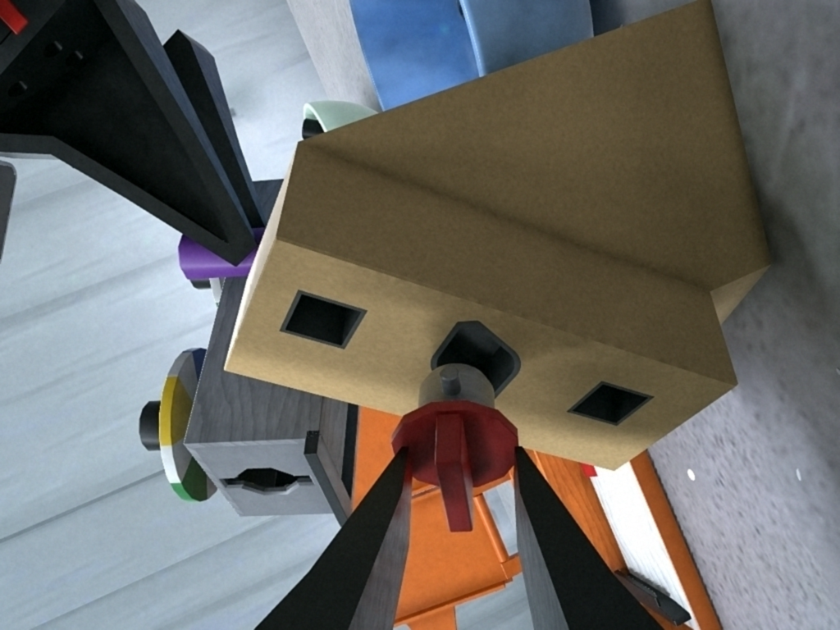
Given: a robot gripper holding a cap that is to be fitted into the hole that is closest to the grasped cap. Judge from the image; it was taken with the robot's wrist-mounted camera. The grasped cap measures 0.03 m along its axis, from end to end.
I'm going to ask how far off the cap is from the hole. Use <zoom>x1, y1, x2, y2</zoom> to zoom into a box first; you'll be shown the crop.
<zoom>280, 300, 610, 630</zoom>
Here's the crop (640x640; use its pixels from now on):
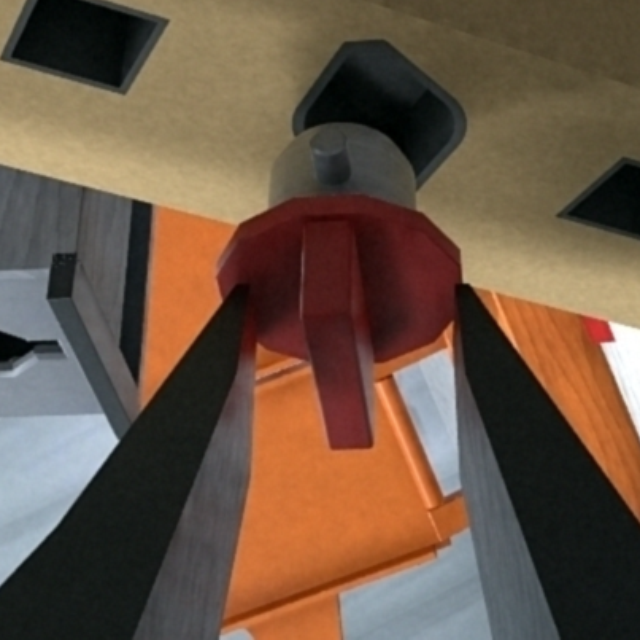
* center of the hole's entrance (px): (379, 126)
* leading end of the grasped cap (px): (342, 163)
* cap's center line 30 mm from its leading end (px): (339, 383)
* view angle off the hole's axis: 54 degrees
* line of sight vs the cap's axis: 47 degrees
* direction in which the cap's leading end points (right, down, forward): [0.05, -0.66, 0.75]
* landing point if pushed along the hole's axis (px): (342, 118)

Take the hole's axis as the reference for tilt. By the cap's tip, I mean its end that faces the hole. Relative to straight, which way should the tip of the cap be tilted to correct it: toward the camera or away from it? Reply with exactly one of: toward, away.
toward

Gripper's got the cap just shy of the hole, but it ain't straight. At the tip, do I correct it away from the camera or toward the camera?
Toward

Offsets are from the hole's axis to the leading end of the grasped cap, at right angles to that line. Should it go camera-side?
No.
